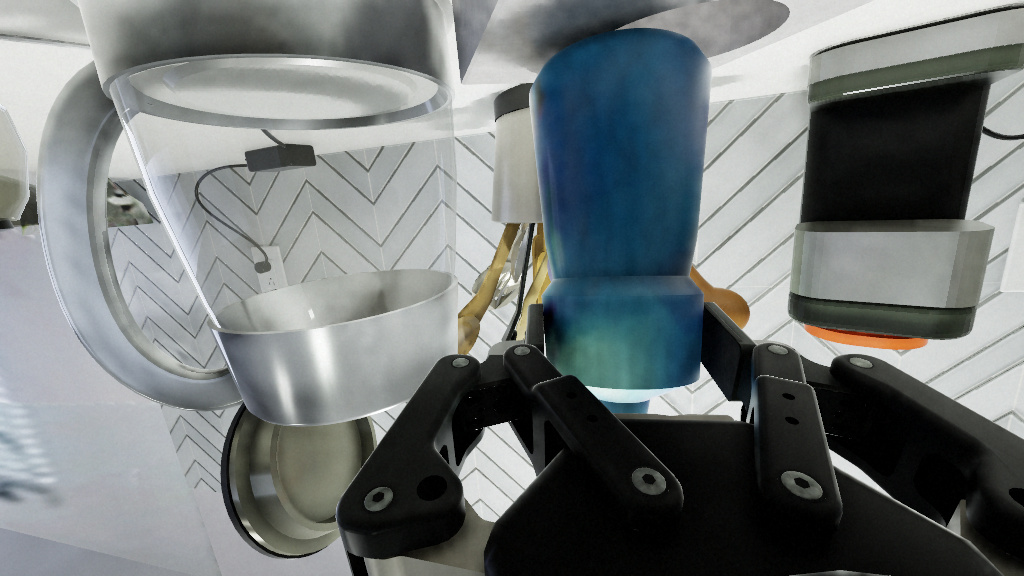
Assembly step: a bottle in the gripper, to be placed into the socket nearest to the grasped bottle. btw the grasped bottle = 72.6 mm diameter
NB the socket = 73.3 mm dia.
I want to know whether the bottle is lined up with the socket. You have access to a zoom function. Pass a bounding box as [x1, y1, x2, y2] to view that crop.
[280, 0, 850, 570]
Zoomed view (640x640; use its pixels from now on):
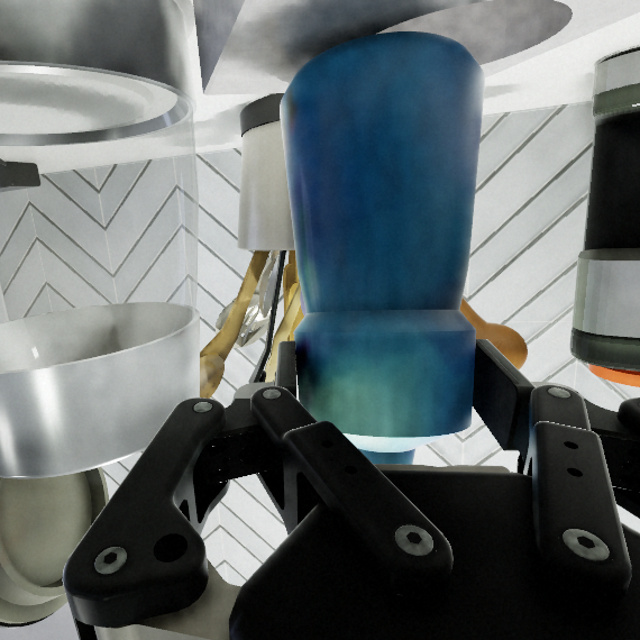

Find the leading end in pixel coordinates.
[376, 90]

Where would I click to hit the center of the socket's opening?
[448, 47]

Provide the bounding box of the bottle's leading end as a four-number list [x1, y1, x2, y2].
[285, 29, 477, 130]

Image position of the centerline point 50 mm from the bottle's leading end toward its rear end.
[378, 224]

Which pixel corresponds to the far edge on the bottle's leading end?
[382, 128]

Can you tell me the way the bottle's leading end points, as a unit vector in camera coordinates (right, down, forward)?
[-0.02, -1.00, 0.00]

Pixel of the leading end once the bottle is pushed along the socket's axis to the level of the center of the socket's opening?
[375, 57]

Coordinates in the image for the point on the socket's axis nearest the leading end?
[447, 81]

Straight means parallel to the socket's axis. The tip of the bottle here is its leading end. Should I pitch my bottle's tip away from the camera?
No.

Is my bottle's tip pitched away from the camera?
Yes.

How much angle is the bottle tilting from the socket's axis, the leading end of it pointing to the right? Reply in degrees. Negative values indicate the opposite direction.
-0.8
